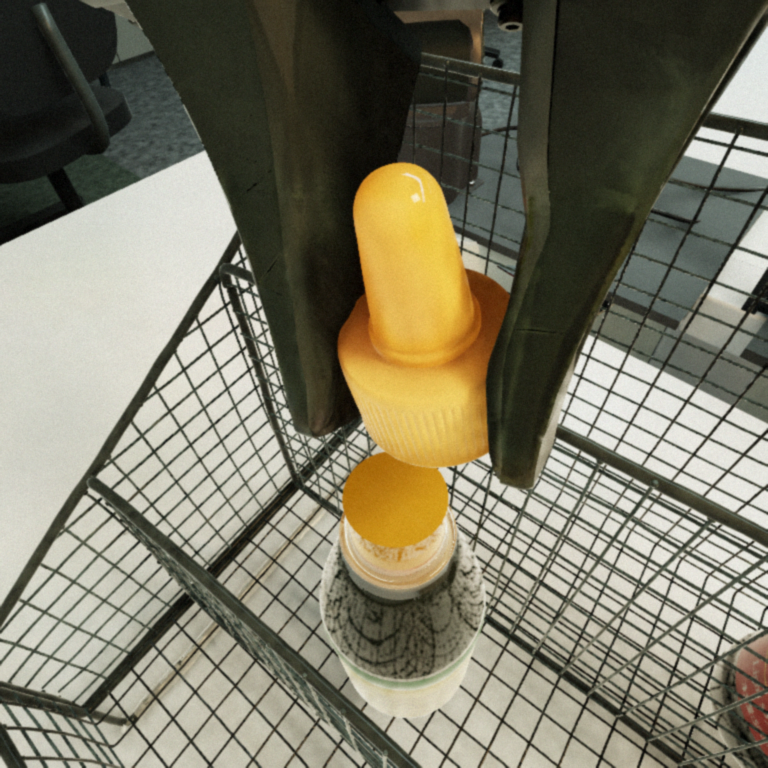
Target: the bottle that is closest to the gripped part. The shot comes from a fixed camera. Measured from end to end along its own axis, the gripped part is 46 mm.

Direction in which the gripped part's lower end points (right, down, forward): [0.21, 0.58, 0.78]
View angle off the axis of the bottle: 27°
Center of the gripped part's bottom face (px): [440, 395]
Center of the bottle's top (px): [395, 495]
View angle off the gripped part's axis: 35°
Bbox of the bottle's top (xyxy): [342, 451, 447, 546]
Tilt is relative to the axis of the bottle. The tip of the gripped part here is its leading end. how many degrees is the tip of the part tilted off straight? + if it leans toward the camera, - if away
-3°
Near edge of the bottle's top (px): [394, 547]
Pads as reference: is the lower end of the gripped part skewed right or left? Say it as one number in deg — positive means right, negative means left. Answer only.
-1
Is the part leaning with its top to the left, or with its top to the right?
Top to the left
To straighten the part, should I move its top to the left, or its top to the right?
Top to the right
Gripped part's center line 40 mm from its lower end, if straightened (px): [451, 203]
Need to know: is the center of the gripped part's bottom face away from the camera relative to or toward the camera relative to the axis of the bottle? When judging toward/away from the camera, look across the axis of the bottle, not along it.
Away
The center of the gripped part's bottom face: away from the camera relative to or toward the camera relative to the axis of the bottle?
Away
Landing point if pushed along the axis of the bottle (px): [435, 483]
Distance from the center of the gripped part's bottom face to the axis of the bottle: 10.3 mm
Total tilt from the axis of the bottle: 10°
